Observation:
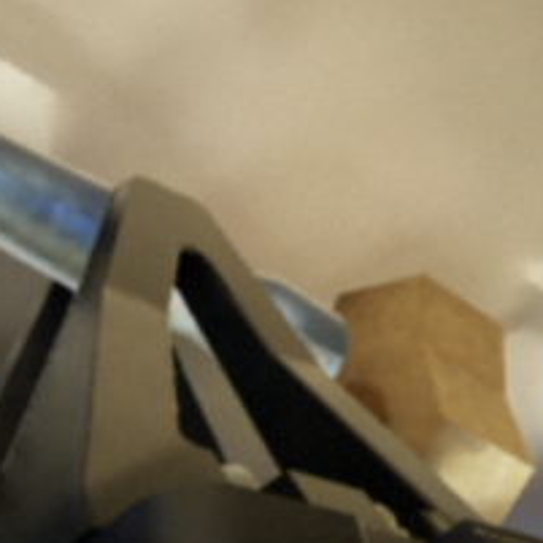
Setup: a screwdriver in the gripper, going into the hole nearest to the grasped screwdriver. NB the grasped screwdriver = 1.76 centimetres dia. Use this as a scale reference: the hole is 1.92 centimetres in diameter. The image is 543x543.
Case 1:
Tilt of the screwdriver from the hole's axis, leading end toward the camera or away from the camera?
toward
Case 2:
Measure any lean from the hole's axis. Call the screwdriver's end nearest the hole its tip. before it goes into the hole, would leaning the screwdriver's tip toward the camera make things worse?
yes
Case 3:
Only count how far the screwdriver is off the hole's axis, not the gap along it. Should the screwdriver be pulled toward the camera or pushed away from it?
pushed
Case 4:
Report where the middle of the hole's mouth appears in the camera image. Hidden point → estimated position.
(348, 427)
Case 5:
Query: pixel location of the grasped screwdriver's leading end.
(314, 359)
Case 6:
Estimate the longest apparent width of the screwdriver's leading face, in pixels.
99 px
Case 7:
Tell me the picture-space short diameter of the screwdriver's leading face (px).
50 px
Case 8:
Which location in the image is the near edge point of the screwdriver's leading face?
(338, 371)
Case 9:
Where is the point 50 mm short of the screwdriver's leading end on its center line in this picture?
(59, 220)
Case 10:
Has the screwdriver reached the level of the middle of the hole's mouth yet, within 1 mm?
no
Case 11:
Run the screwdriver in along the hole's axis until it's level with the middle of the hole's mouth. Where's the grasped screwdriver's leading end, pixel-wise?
(399, 407)
